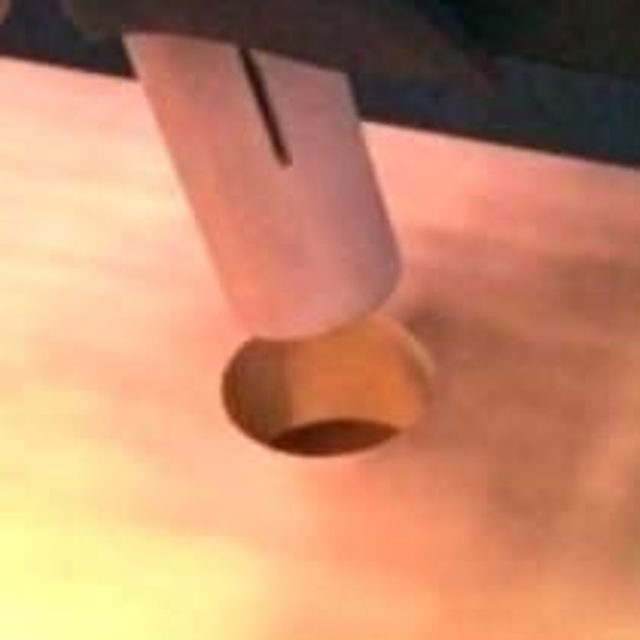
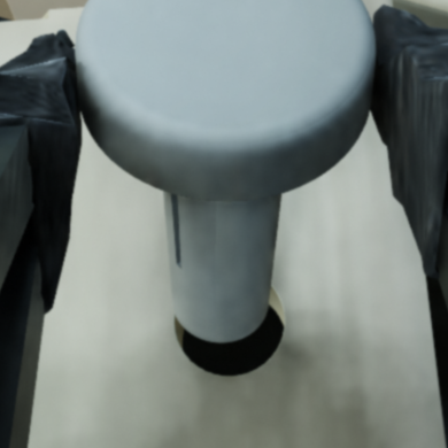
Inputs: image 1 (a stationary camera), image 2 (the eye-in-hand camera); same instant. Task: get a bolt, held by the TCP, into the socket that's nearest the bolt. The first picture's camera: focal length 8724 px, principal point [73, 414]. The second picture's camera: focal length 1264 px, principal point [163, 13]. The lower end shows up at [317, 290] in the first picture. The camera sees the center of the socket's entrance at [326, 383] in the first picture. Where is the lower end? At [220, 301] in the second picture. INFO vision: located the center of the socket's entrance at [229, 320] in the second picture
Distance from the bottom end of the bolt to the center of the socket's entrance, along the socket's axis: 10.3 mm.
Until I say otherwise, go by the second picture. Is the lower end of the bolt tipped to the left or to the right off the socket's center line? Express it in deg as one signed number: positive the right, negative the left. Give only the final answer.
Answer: -7.8
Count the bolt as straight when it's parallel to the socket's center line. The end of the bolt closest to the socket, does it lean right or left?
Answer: It leans left.
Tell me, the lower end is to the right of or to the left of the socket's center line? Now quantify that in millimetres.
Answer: 0.6 mm left
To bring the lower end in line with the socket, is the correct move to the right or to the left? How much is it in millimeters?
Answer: 0.6 mm right
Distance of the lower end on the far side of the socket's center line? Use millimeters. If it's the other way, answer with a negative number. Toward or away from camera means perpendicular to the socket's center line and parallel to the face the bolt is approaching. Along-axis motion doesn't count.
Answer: -0.2
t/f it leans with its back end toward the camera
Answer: false
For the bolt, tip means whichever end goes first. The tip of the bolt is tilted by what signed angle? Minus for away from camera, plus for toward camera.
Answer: +13.5°
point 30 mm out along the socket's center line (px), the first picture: [296, 92]
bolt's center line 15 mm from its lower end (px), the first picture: [261, 129]
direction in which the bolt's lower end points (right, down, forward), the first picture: [0.30, 0.80, 0.52]
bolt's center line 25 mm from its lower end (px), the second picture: [222, 194]
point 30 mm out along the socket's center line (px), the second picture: [213, 251]
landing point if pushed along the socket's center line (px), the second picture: [225, 322]
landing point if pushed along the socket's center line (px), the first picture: [328, 388]
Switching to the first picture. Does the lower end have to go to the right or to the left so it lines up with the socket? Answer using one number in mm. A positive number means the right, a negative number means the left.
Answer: -0.1
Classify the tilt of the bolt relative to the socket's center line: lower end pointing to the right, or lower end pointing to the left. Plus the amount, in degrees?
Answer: 11.3° right
